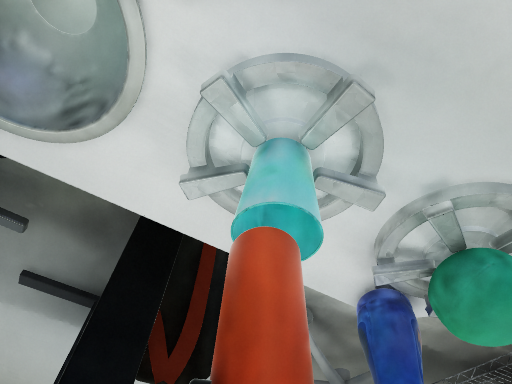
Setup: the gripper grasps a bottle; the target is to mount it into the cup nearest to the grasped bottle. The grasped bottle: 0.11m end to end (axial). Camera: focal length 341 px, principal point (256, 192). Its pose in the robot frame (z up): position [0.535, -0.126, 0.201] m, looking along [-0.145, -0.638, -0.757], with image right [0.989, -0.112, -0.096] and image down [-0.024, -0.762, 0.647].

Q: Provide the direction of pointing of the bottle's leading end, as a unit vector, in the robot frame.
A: [-0.11, -0.22, -0.97]
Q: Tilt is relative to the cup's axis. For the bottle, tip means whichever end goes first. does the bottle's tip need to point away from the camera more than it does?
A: no
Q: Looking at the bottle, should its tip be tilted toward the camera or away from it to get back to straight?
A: toward
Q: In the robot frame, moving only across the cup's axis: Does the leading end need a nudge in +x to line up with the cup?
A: Yes
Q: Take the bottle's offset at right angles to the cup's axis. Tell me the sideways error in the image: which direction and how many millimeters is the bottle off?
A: Left, 5.2 mm
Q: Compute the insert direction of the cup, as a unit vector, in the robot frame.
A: [0.00, 0.00, -1.00]
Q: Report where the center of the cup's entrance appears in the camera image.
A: (276, 236)
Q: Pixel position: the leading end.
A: (264, 254)
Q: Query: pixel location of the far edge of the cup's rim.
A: (273, 264)
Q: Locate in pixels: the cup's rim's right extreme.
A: (320, 240)
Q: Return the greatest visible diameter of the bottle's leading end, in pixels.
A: 70 px
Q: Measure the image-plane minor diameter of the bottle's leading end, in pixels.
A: 56 px
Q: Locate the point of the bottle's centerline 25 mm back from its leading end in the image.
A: (265, 290)
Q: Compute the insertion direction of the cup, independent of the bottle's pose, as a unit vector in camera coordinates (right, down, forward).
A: [0.10, -0.65, 0.76]
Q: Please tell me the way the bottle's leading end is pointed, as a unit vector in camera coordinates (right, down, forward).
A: [0.01, -0.46, 0.89]
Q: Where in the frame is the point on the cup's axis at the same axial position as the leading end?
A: (275, 255)
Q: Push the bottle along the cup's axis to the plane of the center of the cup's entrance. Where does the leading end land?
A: (266, 236)
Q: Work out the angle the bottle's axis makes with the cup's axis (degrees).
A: 14.3°
